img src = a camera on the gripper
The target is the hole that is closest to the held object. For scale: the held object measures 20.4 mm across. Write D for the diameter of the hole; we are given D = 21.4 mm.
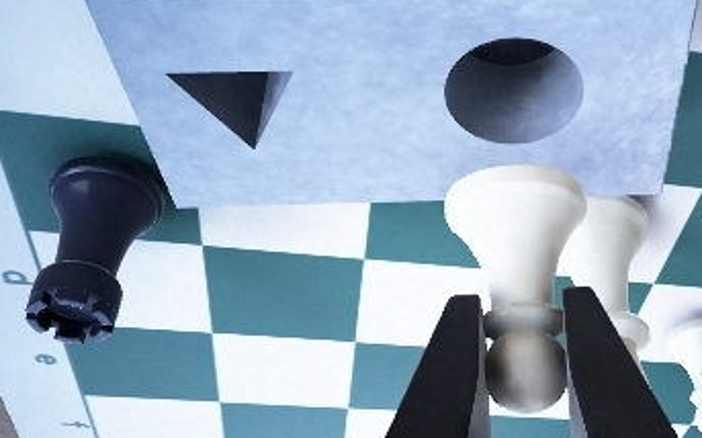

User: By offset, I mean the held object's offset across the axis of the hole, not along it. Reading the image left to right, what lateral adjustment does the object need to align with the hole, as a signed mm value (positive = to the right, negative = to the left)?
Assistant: +1 mm
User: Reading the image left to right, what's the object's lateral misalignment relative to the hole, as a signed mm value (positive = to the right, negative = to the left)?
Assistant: -1 mm
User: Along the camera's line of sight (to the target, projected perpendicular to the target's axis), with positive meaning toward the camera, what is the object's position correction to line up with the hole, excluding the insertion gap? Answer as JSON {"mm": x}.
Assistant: {"mm": 4}
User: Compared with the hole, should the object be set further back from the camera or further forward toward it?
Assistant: Further forward
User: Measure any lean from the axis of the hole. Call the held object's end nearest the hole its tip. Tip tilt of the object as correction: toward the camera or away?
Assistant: As correction, the tip should be tilted 14° away from the camera.
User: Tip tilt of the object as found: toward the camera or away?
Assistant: As found, the tip is tilted 14° toward the camera.
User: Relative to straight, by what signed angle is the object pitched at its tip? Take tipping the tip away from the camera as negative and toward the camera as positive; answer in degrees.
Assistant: +14°
